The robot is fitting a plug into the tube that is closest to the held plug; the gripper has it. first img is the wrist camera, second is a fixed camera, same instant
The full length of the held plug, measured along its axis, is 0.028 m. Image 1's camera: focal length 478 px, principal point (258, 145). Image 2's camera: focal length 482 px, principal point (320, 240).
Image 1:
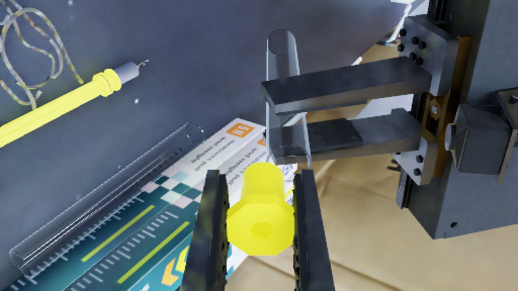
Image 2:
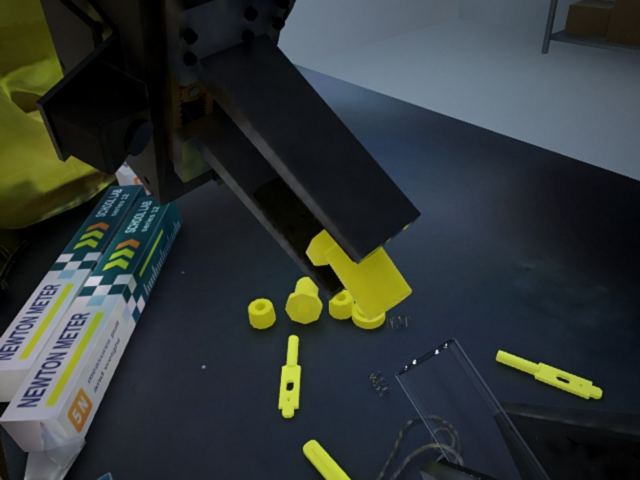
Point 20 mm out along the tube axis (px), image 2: (383, 292)
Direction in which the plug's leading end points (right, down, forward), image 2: [0.54, 0.80, -0.26]
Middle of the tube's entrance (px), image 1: (288, 164)
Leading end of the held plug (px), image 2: (390, 306)
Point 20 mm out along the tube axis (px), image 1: (290, 194)
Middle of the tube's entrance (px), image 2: (424, 356)
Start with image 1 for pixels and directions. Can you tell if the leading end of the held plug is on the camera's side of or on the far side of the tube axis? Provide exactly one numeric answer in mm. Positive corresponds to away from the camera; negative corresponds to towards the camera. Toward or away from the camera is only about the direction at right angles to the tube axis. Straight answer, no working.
-5
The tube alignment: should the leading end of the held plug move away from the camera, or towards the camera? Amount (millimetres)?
Away, 5 mm
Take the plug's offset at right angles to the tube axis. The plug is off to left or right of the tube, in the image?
Left
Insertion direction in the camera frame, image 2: [0.51, 0.82, -0.26]
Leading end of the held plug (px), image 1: (263, 178)
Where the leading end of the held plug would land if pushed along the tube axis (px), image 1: (263, 154)
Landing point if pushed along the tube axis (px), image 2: (422, 355)
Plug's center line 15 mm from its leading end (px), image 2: (362, 265)
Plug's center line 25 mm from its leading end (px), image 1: (262, 224)
